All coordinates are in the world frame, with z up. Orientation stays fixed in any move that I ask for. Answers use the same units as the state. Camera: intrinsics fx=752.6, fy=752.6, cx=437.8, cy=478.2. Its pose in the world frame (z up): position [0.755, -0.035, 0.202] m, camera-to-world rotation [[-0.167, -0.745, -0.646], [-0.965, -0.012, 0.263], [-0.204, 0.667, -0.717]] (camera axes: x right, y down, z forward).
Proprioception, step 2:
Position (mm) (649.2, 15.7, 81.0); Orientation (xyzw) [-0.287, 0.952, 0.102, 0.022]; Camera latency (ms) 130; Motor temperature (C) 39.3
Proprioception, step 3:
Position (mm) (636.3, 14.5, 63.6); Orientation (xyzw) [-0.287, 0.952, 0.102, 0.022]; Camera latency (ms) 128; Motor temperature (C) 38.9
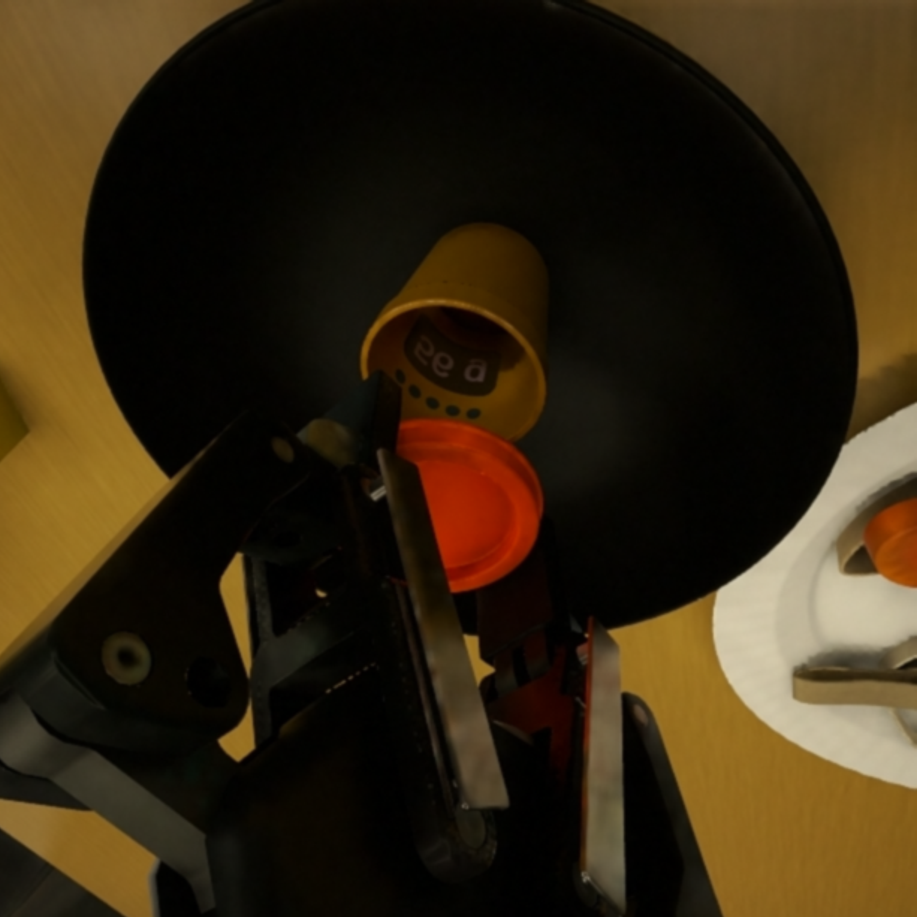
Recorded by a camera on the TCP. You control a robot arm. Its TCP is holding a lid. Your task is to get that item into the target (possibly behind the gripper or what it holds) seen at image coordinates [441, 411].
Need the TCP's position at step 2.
(649.2, 15.7, 81.0)

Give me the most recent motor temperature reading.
38.9 C

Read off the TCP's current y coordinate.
14.5 mm
